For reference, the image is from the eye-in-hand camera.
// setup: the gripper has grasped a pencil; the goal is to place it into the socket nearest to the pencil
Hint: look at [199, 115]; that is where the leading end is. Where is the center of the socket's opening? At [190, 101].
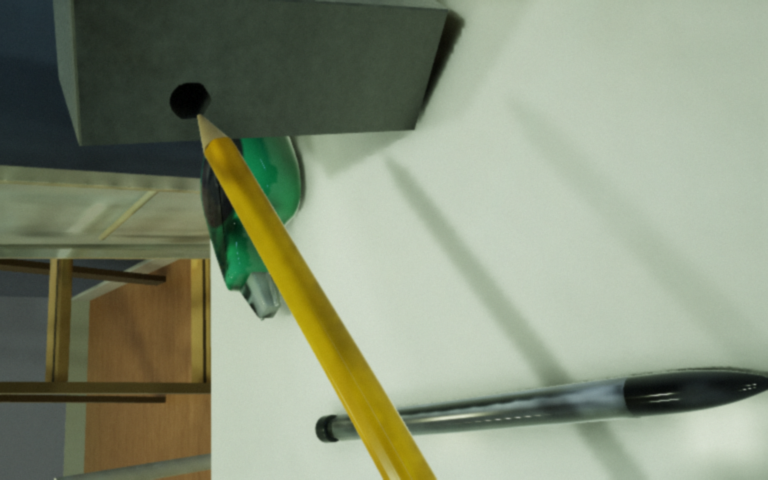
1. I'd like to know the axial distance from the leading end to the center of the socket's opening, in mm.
12.7
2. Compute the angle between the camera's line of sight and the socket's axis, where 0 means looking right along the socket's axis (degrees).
31
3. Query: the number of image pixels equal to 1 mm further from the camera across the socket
3.6
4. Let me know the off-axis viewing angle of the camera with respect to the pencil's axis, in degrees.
38
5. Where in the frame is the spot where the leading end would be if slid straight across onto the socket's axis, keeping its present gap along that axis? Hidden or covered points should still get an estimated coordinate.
[204, 126]
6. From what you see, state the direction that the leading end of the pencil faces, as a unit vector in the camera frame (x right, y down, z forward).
[-0.49, -0.67, 0.57]
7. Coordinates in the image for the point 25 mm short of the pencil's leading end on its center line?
[237, 181]
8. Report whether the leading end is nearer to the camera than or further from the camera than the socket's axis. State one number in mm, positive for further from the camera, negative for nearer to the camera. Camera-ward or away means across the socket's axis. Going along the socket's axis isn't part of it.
-3.4
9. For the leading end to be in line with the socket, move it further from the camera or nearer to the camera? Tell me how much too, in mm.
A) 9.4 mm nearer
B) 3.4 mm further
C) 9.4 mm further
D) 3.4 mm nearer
B
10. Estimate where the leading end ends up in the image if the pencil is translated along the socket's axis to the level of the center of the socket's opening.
[184, 90]
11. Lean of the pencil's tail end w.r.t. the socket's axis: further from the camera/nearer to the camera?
further
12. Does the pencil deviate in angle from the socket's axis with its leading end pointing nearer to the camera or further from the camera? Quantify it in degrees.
6° nearer
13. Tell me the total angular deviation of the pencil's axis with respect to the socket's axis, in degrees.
6
